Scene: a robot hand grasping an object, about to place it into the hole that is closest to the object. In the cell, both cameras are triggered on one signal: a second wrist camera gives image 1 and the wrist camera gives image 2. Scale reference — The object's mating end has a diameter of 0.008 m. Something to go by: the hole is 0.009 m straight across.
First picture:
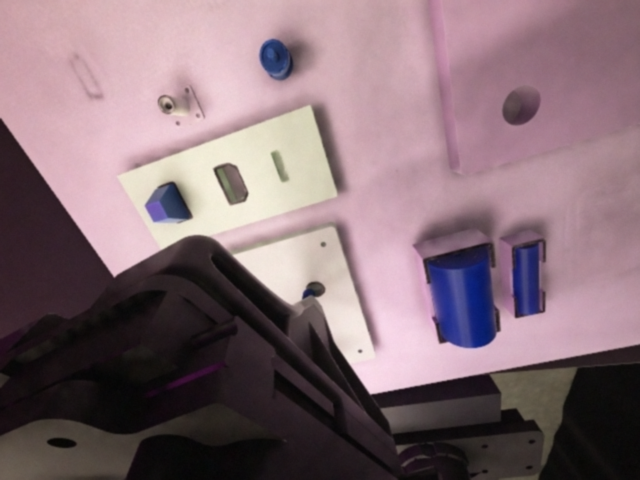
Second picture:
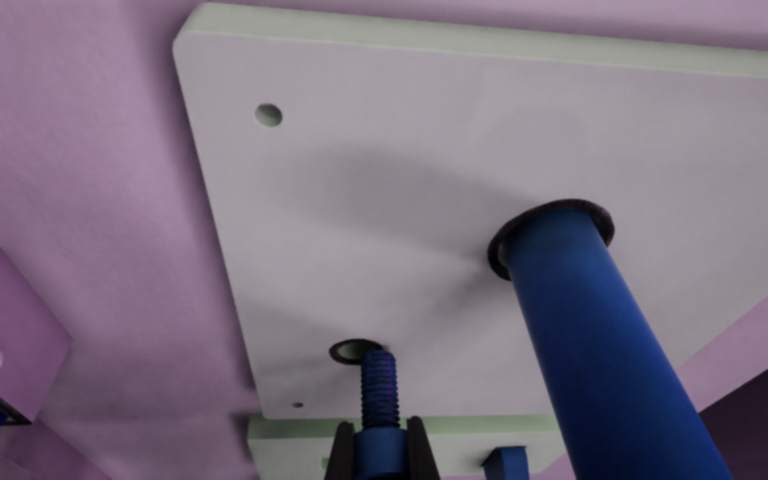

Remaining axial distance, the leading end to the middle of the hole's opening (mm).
1.8 mm
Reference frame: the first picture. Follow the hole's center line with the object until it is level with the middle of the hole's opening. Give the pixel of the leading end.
x=309, y=292
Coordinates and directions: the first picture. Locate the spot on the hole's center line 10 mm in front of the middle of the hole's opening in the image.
x=314, y=298
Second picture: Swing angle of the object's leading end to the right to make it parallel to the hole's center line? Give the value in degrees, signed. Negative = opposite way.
0
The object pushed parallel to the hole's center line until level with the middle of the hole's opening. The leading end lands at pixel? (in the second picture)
x=377, y=350
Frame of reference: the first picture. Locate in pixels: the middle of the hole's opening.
x=315, y=289
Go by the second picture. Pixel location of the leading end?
x=378, y=357
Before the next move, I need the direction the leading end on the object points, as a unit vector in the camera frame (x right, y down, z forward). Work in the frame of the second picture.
[-0.05, -0.77, 0.64]
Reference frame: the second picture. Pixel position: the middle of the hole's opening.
x=356, y=352
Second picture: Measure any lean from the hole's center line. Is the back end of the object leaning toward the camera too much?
No
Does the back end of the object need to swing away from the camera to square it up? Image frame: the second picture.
No
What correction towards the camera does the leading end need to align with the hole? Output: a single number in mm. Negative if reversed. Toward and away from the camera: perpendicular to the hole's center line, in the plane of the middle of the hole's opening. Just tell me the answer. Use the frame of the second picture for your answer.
-0.5
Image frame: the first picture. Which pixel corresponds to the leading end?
x=309, y=293
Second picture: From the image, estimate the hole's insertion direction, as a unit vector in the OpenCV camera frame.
[-0.06, -0.73, 0.68]
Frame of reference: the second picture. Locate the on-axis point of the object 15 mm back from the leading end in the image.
x=381, y=426
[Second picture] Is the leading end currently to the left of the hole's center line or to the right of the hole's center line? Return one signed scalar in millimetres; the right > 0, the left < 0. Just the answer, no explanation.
4.8
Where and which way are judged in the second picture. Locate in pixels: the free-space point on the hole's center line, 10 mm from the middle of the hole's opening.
x=357, y=394
